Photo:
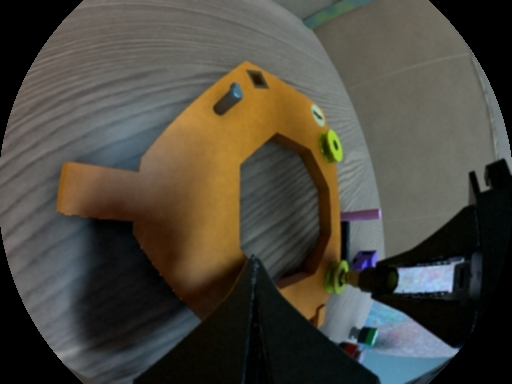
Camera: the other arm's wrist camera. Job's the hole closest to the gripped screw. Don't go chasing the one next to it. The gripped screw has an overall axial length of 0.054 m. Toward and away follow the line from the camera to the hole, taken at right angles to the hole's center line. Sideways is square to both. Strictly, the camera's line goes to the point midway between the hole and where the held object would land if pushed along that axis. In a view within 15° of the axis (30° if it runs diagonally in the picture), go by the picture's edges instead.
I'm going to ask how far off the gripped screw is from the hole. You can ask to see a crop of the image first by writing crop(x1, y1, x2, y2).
crop(320, 220, 420, 320)
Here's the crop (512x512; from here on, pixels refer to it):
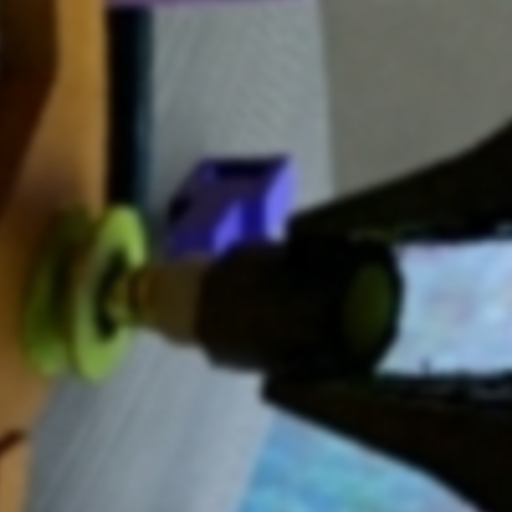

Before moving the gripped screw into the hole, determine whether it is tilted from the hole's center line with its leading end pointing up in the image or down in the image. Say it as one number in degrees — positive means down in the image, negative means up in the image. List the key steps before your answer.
Leading end at (126, 295)
50 mm back along its center line: (348, 309)
If it were straight, that would be at (397, 311)
The difference has a component of 0.3 px up in the image
At about 6.62 px/mm, that's 0.3 / 6.62 = 0.0 mm
Its tail end leans asin(0.0 / 50) = 0° that way
Answer: 0

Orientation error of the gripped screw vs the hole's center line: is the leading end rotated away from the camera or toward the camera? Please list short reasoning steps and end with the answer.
If it were straight, the gripped screw would be seen about 71° from end-on
It's seen about 42° from end-on
Its tail end leans 71 - 42 = 29° toward the camera, so its leading end points away from the camera
Answer: Away

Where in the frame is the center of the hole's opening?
(114, 294)

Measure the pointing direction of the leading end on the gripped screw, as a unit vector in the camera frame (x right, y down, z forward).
[-0.23, 0.32, 0.92]

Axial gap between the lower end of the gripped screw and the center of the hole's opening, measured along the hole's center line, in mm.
4.6 mm

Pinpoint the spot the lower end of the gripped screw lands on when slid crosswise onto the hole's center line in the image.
(136, 297)

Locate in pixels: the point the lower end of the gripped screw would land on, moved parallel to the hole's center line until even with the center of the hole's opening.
(104, 292)

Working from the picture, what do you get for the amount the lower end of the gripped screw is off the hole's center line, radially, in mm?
6.2 mm
